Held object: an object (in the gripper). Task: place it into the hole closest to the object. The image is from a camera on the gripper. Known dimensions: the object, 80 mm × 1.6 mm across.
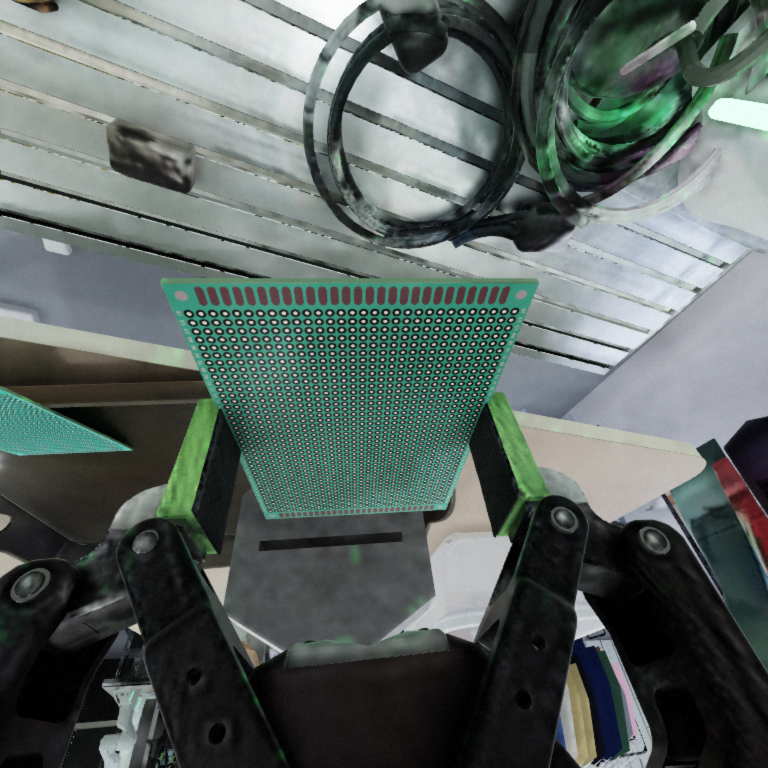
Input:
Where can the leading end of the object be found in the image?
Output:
[357, 512]
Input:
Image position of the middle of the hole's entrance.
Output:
[331, 541]
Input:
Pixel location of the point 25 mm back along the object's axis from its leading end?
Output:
[357, 486]
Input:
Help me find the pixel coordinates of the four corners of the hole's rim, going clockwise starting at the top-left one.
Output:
[259, 541], [401, 531], [402, 541], [258, 551]
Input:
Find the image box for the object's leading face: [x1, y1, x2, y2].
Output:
[266, 506, 445, 519]
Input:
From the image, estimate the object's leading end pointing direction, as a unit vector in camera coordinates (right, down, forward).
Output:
[-0.05, 0.66, 0.75]
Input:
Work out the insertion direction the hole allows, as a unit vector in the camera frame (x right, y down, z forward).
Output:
[-0.04, 0.67, 0.74]
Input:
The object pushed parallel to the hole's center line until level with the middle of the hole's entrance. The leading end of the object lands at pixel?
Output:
[358, 561]
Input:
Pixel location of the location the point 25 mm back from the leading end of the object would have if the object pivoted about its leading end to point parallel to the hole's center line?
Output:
[357, 486]
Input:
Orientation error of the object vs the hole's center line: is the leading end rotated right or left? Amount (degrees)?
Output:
1° left
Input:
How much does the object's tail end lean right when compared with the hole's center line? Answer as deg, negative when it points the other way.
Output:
1
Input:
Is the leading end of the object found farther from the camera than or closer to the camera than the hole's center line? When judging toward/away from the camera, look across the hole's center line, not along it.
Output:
closer
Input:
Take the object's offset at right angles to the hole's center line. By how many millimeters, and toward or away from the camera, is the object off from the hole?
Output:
14 mm toward the camera.
